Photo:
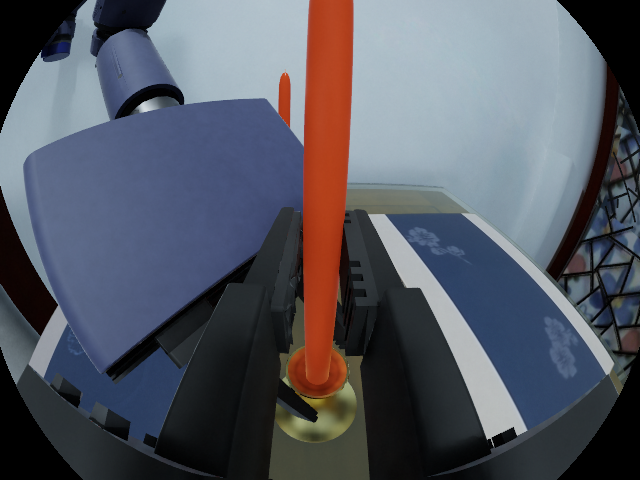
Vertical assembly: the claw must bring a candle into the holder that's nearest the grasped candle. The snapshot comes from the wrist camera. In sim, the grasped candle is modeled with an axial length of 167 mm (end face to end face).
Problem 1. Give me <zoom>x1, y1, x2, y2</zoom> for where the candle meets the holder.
<zoom>270, 310, 390, 430</zoom>
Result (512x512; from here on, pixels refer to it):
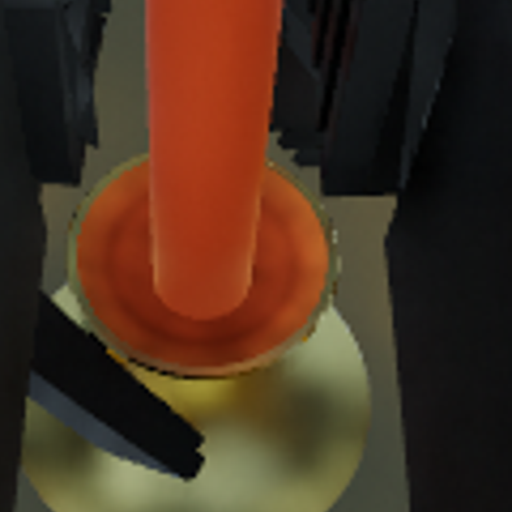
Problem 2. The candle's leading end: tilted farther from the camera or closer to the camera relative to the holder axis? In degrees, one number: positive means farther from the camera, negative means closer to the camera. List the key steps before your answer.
If it were straight, the candle would be seen about 23° from end-on
It's seen about 27° from end-on
Its top leans 27 - 23 = 4° farther from the camera, so its leading end points closer to the camera
Answer: -4
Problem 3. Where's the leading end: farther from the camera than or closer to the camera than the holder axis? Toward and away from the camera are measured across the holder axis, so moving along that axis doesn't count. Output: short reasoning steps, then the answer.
Leading end at (201, 281), holder at (202, 252)
Gap along the axis ≈ 3.7 mm
Pushed straight in, it lands at (200, 292)
Its miss has a component of 39.7 px closer to the camera
Scale that way ≈ 6.92 px/mm
Offset = 39.7 / 6.92 = 5.7 mm
Answer: closer
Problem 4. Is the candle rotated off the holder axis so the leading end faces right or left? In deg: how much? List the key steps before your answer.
Leading end at (201, 281)
30 mm back along its center line: (207, 148)
If it were straight, that would be at (212, 163)
The difference has a component of 6.1 px left
At about 10.24 px/mm, that's 6.1 / 10.24 = 0.6 mm
Its top leans asin(0.6 / 30) = 1° that way, so its leading end points right
Answer: right, 1°
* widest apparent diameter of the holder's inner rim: 241 px
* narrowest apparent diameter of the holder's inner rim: 207 px
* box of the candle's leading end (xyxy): [153, 241, 249, 322]
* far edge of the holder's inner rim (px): (211, 153)
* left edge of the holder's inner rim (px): (82, 240)
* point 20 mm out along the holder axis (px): (208, 180)
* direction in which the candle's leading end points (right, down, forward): [-0.03, 0.87, 0.50]
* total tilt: 4°
